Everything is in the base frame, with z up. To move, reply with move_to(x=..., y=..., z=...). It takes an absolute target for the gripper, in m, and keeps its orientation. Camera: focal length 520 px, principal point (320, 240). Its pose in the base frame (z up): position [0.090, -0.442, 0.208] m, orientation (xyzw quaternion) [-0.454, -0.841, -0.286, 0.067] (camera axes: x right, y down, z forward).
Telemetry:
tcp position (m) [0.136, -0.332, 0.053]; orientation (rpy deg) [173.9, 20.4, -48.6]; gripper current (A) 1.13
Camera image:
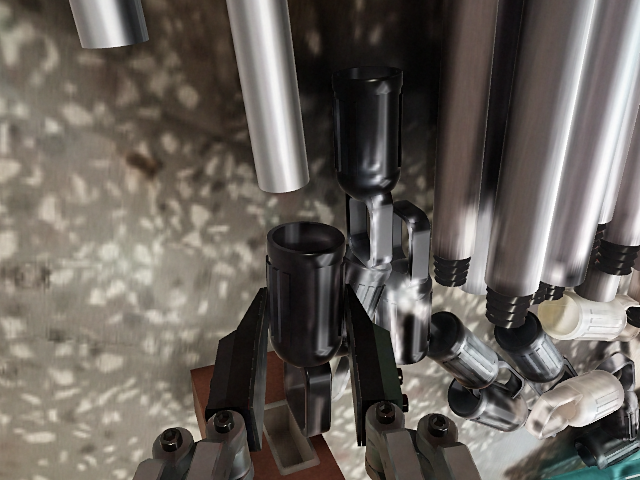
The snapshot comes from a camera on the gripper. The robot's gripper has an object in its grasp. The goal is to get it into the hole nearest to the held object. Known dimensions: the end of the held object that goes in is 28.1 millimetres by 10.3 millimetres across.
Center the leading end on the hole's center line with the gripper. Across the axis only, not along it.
move_to(x=0.141, y=-0.339, z=0.053)
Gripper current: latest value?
1.13 A
